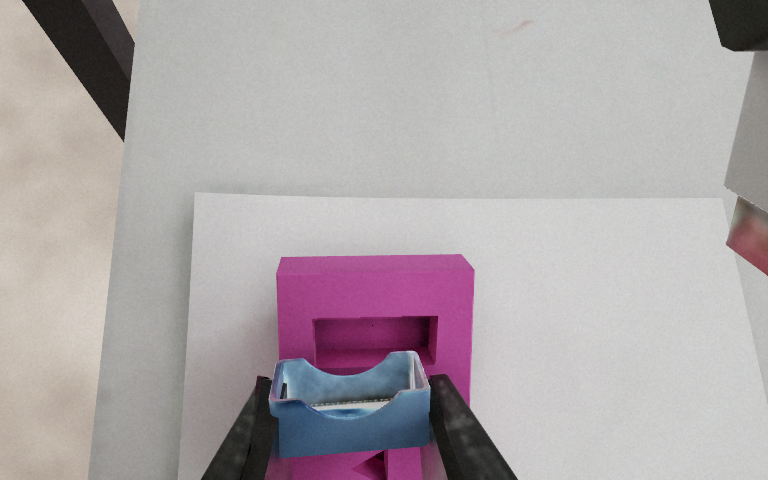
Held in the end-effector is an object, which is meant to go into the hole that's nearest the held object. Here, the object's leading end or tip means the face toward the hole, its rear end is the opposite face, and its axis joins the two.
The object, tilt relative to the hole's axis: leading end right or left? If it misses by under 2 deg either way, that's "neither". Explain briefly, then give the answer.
Leading end at [348, 380]
10 mm back along its center line: [350, 407]
If it were straight, that would be at [350, 408]
The difference has a component of 0.5 px right
At about 6.55 px/mm, that's 0.5 / 6.55 = 0.1 mm
Its rear end leans asin(0.1 / 10) = 1° that way, so its leading end points left
Answer: neither

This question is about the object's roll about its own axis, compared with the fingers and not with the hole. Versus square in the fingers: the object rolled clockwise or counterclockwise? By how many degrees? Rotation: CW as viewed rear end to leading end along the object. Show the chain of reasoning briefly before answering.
Across its leading end, its midline runs from [278, 385] to [417, 375]
Square in the fingers, that would run from [278, 384] to [417, 376]
So it's rolled about 1° counterclockwise
Answer: 1 deg counterclockwise

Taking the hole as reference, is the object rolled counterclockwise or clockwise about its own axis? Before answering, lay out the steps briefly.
Across its leading end, its midline runs from [278, 385] to [417, 375]
Matched to the hole, that would run from [278, 382] to [417, 378]
So it's rolled about 2° counterclockwise
Answer: counterclockwise

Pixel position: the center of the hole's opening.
[375, 342]

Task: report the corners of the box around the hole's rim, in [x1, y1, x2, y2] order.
[312, 315, 438, 368]

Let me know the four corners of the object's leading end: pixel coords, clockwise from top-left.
[276, 359], [416, 349], [418, 400], [280, 411]

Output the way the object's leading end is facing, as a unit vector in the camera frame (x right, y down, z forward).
[-0.09, -0.21, 0.97]

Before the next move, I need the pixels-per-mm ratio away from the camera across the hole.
4.8

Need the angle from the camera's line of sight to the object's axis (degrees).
24

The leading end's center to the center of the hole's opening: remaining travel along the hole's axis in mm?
16.9 mm

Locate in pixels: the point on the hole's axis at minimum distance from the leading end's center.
[382, 379]

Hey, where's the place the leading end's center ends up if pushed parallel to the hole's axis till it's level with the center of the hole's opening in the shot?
[346, 343]
